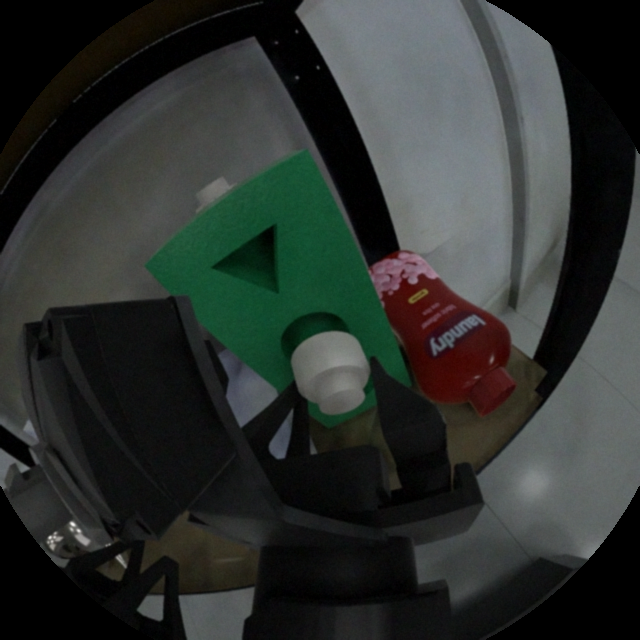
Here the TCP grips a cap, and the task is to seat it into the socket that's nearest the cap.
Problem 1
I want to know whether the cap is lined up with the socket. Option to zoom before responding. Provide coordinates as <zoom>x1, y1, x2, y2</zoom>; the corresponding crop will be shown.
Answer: <zoom>230, 300, 400, 470</zoom>
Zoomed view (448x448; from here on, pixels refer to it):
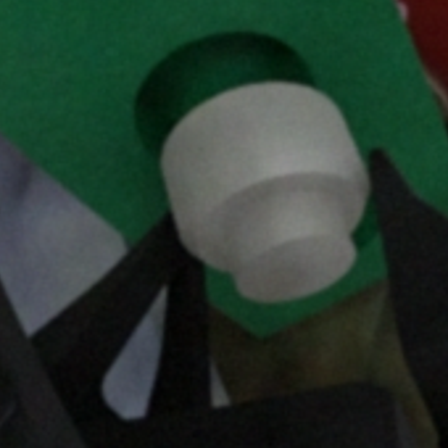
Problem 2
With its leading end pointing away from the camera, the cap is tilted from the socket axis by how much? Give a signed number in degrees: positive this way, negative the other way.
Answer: -3.7
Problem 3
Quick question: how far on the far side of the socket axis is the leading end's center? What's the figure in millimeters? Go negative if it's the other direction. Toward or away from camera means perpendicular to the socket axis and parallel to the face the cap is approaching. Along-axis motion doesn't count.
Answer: 5.0
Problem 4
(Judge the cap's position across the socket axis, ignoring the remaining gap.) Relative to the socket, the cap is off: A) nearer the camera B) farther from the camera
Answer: B
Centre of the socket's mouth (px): (227, 110)
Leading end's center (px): (255, 152)
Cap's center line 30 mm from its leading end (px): (291, 258)
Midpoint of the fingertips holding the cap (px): (280, 198)
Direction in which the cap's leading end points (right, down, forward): [-0.24, -0.65, 0.72]
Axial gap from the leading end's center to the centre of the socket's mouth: 11.9 mm
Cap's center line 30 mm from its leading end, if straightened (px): (294, 252)
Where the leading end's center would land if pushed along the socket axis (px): (242, 119)
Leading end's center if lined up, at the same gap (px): (239, 144)
